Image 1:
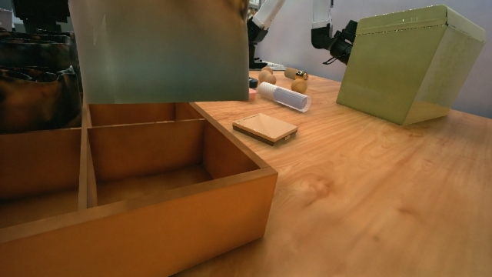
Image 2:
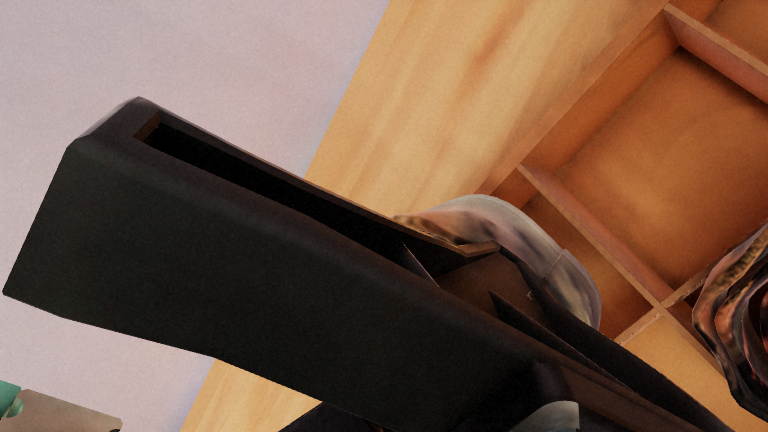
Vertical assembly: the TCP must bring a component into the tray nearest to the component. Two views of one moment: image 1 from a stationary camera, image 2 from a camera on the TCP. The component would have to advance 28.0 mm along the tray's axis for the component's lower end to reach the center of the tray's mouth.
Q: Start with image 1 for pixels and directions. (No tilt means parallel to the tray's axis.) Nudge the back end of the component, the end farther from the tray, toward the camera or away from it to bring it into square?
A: Toward the camera
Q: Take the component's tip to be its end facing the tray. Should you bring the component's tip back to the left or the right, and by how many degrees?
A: The left, 3.4°
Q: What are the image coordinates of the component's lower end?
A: (169, 102)
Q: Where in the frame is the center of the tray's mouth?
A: (168, 147)
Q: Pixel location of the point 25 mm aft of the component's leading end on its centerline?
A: (166, 54)
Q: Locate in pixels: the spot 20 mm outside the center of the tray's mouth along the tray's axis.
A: (168, 116)
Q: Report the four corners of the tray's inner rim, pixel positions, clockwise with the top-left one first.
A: (86, 127), (205, 119), (262, 169), (85, 210)
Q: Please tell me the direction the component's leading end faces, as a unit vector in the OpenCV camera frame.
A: [0.01, 0.98, 0.18]
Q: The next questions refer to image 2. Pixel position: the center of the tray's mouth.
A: (512, 293)
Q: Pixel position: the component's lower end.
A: (483, 297)
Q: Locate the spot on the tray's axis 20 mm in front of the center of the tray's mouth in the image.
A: (492, 296)
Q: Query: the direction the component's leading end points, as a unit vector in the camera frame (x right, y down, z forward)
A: [0.45, -0.16, 0.88]
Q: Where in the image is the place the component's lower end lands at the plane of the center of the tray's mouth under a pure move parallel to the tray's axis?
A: (511, 293)
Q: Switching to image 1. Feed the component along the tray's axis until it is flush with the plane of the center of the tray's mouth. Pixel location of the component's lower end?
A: (169, 147)
